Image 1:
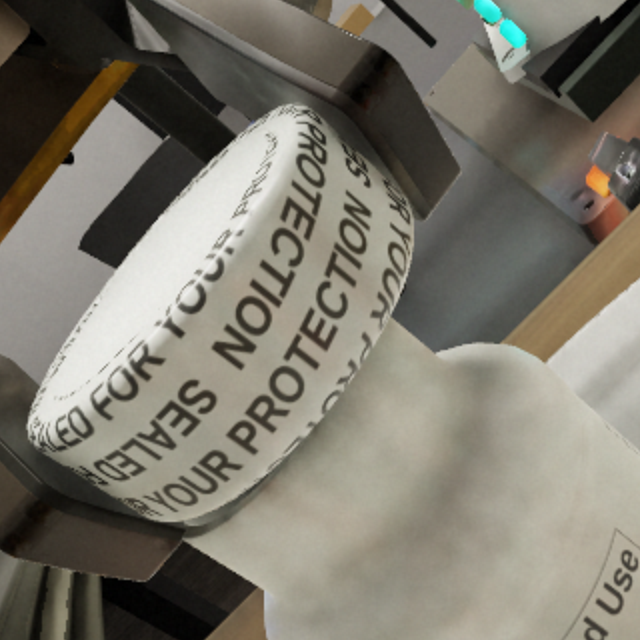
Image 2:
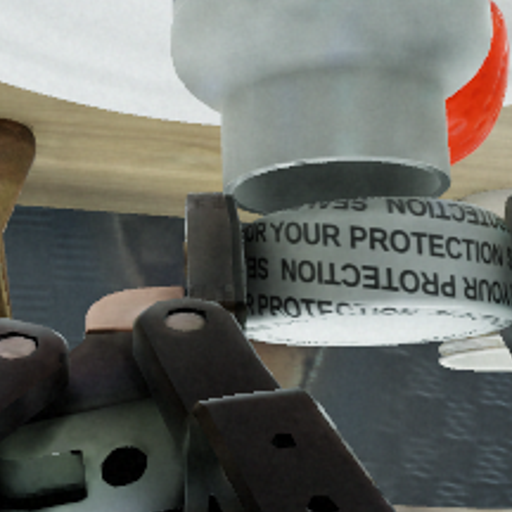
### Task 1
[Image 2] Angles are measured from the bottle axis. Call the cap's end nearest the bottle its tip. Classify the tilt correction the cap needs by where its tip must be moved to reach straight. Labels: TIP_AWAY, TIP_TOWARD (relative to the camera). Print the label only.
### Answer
TIP_AWAY
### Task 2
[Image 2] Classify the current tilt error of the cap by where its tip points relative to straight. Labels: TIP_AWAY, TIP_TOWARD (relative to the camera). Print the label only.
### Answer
TIP_TOWARD
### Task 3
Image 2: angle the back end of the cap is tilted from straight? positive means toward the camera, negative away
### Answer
-2°
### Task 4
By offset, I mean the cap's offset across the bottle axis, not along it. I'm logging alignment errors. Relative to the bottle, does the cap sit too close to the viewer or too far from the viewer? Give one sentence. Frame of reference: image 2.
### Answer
It sits too far from the viewer.
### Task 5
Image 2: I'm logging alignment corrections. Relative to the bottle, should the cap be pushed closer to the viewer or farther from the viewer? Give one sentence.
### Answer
It should be pushed closer to the viewer.
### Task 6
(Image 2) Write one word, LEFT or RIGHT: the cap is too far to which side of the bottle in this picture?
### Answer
RIGHT
